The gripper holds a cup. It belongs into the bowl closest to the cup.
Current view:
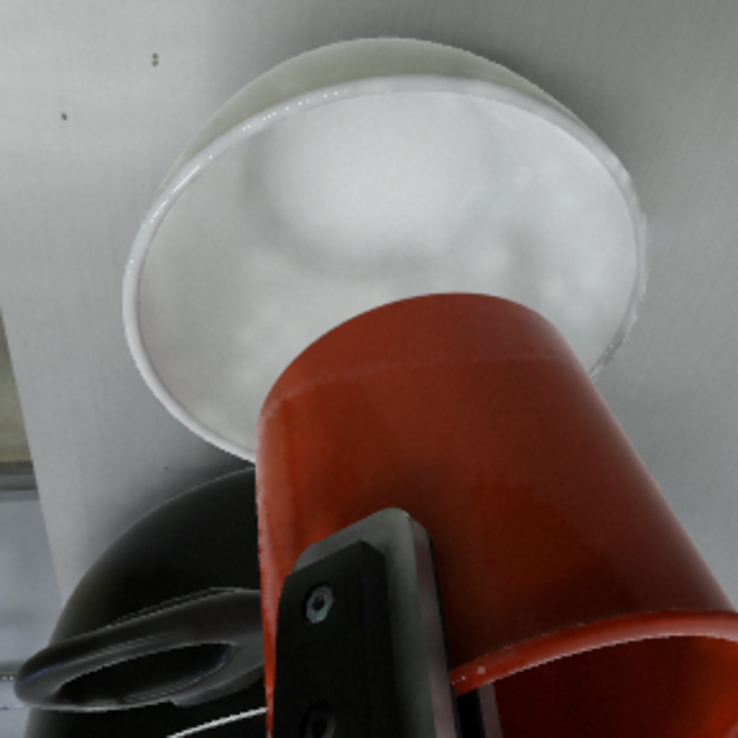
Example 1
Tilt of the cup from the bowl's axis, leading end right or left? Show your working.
Leading end at x=420, y=413
50 mm back along its center line: x=483, y=609
If it were straight, that would be at x=462, y=618
The difference has a component of 22.7 px right
At about 5.26 px/mm, that's 22.7 / 5.26 = 4.3 mm
Its rear end leans asin(4.3 / 50) = 5° that way, so its leading end points left
=> Left
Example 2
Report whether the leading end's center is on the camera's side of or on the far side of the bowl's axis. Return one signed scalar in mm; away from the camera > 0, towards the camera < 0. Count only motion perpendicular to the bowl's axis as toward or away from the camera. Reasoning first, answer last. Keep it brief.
Leading end at x=420, y=413, bowl at x=402, y=318
Gap along the axis ≈ 19.7 mm
Pushed straight in, it lands at x=408, y=354
Its miss has a component of 37.1 px away from the camera
Scale that way ≈ 2.76 px/mm
Offset = 37.1 / 2.76 = 13.4 mm
=> 13.4
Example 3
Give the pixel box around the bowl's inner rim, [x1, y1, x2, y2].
[138, 92, 639, 473]
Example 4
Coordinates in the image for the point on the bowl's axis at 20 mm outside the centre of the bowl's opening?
x=414, y=377
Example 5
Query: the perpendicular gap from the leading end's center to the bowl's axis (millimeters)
13.4
